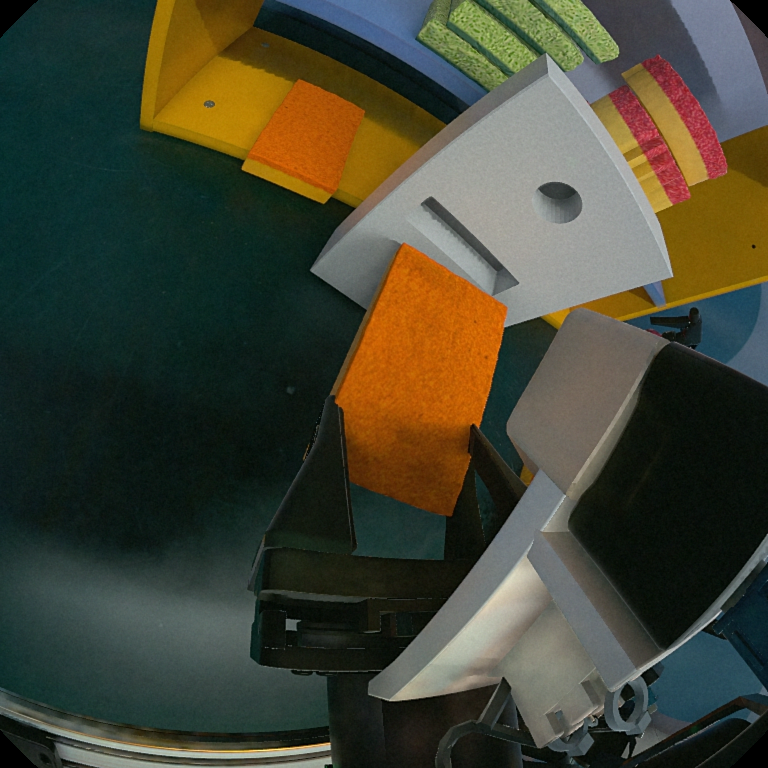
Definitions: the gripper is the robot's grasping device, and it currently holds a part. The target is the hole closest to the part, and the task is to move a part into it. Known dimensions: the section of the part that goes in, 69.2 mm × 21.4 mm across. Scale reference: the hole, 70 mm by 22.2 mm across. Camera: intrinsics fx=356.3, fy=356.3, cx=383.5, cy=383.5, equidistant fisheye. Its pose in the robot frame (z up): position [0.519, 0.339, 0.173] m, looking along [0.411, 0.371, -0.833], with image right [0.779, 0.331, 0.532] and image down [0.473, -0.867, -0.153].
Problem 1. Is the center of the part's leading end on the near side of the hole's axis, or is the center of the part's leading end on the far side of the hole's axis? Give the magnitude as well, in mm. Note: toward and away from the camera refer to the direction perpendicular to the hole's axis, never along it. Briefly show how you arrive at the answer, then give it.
Leading end at [450, 282], hole at [465, 250]
Gap along the axis ≈ 10.1 mm
Pushed straight in, it lands at [454, 269]
Its miss has a component of 21.2 px to the far side
Scale that way ≈ 1.27 px/mm
Offset = 21.2 / 1.27 = 16.7 mm
So: 16.7 mm to the far side
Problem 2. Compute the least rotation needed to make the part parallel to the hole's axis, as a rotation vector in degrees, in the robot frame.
[-3, 0, -1]
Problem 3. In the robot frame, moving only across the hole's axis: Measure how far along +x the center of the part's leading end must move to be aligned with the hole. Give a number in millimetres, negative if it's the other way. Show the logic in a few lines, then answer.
Move right ≈ 2.4 mm, along [0.85, 0.00, 0.53]
Move to the far side ≈ -16.6 mm, along [0.53, 0.00, -0.85]
x: 2.4 × 0.85 + -16.6 × 0.53 = -6.8 mm
So: -6.8
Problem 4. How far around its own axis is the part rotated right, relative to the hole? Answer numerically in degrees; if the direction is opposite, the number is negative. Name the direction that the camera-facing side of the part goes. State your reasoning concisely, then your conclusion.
Across its leading end, its midline runs from [396, 249] to [498, 313]
Matched to the hole, that would run from [403, 244] to [490, 316]
So it's rolled about 11° left
So: -11
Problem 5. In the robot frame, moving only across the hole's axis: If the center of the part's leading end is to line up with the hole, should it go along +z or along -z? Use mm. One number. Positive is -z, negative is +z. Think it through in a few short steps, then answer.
Move right ≈ 2.4 mm, along [0.85, 0.00, 0.53]
Move to the far side ≈ -16.6 mm, along [0.53, 0.00, -0.85]
z: 2.4 × 0.53 + -16.6 × -0.85 = 15.4 mm
So: -15.4
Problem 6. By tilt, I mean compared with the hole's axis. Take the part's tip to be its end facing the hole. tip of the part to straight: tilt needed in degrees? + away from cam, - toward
+3°
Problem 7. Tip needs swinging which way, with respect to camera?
Away from the camera.
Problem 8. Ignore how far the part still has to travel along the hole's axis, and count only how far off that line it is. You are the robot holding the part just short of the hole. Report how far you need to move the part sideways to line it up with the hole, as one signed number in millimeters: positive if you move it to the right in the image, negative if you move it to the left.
+2.4 mm
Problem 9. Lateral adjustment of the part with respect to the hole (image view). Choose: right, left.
Right
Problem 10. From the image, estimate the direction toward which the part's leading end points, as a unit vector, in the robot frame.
[-0.03, 1.00, 0.05]
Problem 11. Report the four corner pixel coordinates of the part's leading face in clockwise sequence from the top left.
[405, 239], [509, 307], [487, 319], [388, 259]
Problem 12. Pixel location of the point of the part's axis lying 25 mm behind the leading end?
[438, 319]
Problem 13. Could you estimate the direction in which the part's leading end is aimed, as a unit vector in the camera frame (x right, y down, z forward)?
[0.34, -0.89, 0.32]
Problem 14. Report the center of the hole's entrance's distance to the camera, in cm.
19.1 cm
